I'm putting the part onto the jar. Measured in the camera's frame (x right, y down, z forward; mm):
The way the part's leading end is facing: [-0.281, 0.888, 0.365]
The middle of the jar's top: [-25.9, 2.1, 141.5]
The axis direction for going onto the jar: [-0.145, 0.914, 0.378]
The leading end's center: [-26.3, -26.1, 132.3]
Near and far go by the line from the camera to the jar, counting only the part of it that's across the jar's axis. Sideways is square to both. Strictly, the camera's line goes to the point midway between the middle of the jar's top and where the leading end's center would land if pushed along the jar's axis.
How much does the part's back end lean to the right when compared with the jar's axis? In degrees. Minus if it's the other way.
8
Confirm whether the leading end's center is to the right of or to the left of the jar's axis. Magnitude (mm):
4 mm left
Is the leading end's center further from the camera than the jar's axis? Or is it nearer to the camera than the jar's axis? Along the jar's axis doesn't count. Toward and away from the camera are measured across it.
Further
